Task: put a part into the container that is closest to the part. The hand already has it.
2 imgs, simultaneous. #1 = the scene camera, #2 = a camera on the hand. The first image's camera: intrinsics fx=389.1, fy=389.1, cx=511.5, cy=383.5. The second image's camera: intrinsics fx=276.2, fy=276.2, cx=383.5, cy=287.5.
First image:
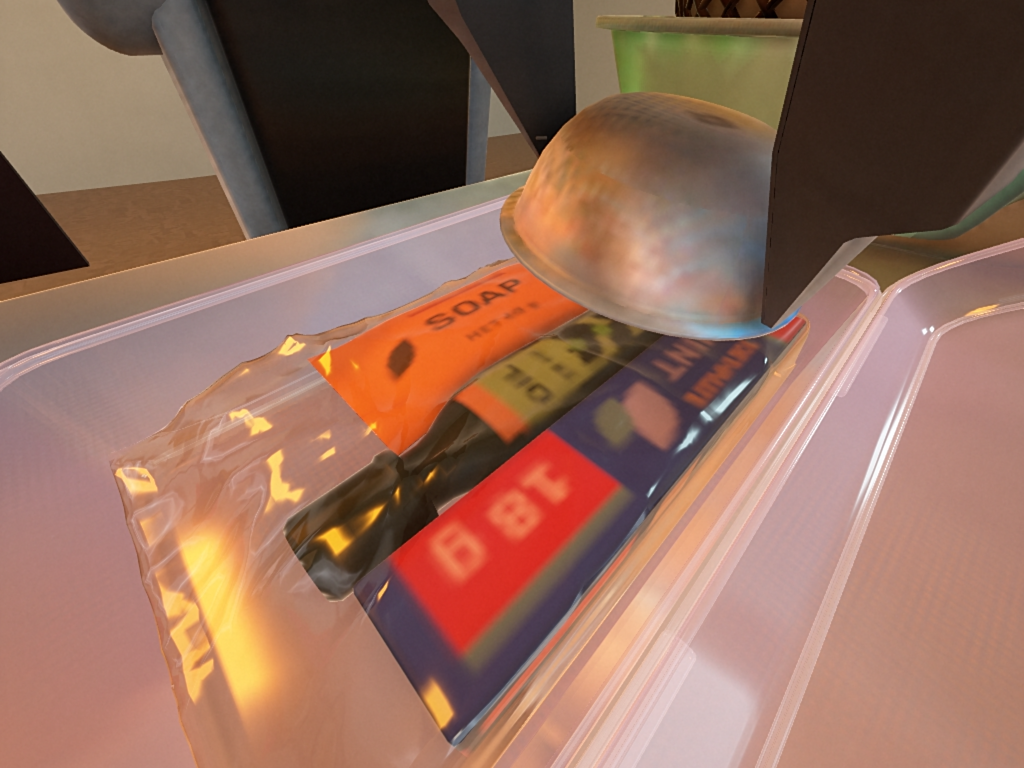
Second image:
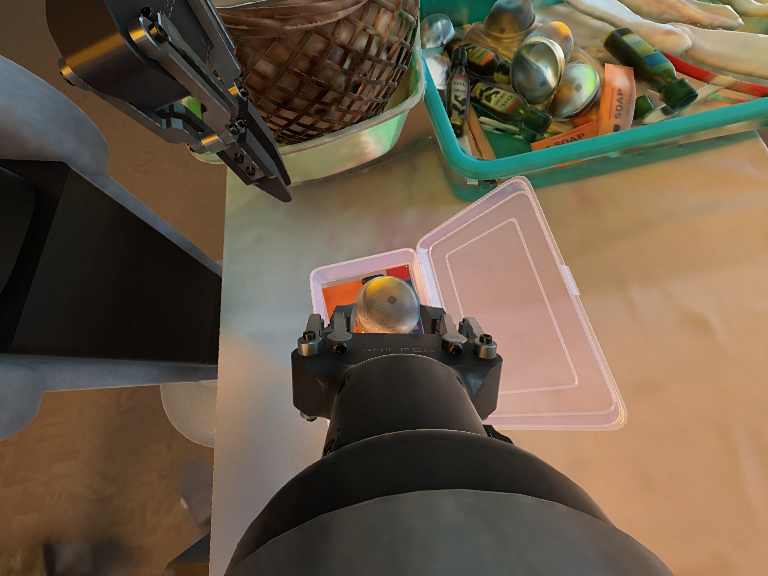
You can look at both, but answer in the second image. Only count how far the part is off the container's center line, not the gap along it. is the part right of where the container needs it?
yes
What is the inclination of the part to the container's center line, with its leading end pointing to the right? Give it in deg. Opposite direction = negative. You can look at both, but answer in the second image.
-8
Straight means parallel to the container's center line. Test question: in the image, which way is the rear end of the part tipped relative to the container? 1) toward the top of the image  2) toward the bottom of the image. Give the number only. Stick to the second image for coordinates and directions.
1
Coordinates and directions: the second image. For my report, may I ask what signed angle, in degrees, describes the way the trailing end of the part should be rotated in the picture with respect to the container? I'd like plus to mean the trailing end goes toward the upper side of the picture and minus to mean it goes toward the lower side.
-4°
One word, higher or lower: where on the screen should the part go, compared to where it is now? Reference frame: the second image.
lower
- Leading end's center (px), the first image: [647, 239]
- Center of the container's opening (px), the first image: [504, 315]
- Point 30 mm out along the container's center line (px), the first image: [504, 153]
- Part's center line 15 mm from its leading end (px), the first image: [682, 155]
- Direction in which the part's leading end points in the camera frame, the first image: [-0.14, 0.66, 0.74]
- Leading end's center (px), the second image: [387, 306]
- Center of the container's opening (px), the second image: [376, 338]
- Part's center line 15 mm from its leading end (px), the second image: [388, 301]
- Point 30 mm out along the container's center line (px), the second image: [372, 334]
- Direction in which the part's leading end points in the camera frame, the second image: [-0.04, 0.34, 0.94]
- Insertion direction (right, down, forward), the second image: [0.09, 0.28, 0.96]
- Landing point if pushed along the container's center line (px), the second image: [388, 310]
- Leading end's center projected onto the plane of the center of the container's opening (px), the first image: [630, 303]
